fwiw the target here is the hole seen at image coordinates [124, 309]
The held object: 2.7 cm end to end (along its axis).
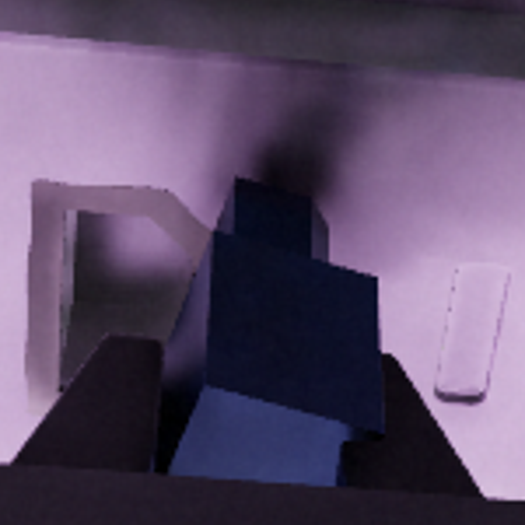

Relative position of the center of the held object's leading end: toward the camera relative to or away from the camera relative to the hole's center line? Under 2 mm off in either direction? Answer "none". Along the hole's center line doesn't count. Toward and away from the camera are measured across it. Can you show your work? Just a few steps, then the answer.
Leading end at (251, 275), hole at (124, 309)
Gap along the axis ≈ 2.0 mm
Pushed straight in, it lands at (252, 258)
Its miss has a component of 63.1 px toward the camera
Scale that way ≈ 10.16 px/mm
Offset = 63.1 / 10.16 = 6.2 mm
So: Toward

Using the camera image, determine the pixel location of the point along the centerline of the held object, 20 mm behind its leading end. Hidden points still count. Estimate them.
(244, 454)

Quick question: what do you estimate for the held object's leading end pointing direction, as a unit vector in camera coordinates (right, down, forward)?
[0.02, -0.59, 0.81]

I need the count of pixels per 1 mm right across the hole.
12.9

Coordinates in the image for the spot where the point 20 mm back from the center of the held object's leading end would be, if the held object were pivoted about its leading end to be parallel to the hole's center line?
(240, 457)

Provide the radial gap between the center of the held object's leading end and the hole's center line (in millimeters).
11.3 mm
